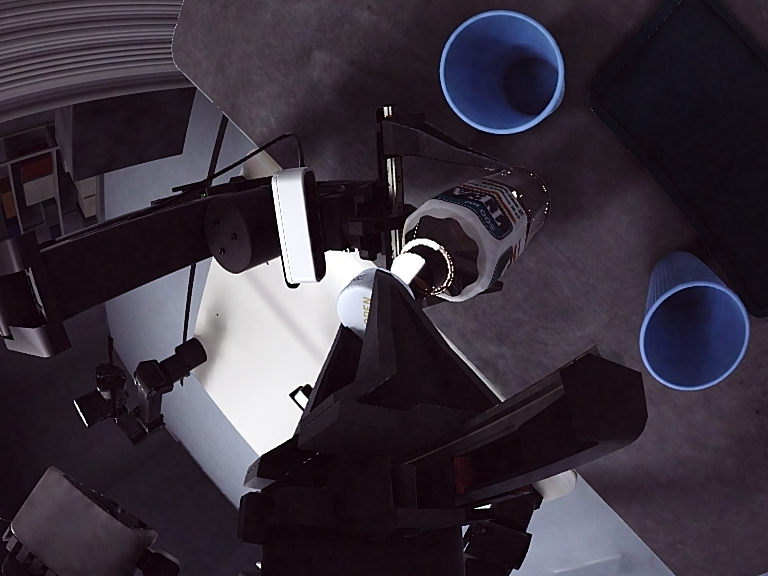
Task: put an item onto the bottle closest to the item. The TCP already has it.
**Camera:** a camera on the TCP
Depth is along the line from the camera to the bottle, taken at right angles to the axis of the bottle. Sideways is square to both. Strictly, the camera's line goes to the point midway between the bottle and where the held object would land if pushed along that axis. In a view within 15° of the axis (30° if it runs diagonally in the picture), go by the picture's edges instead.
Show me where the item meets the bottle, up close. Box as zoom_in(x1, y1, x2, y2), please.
zoom_in(340, 230, 480, 370)
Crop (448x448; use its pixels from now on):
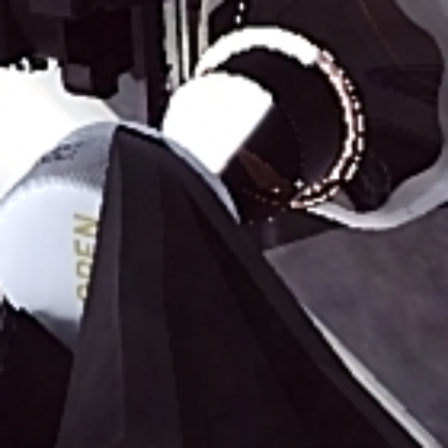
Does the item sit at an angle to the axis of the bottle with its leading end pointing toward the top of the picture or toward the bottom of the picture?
up
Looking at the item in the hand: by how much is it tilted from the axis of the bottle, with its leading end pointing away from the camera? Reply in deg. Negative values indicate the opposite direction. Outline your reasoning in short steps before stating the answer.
Leading end at (138,218)
10 mm back along its center line: (105,259)
If it were straight, that would be at (95,249)
The difference has a component of 1.6 px nearer to the camera
At about 5.49 px/mm, that's 1.6 / 5.49 = 0.3 mm
Its rear end leans asin(0.3 / 10) = 2° that way, so its leading end points further from the camera
=> 2
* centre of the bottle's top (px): (229,149)
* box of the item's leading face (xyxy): [41, 119, 242, 309]
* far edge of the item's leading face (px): (74,265)
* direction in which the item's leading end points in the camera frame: [0.42, -0.50, 0.76]
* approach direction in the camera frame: [0.55, -0.38, 0.75]
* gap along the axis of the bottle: 25.2 mm
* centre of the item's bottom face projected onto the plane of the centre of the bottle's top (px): (231,152)
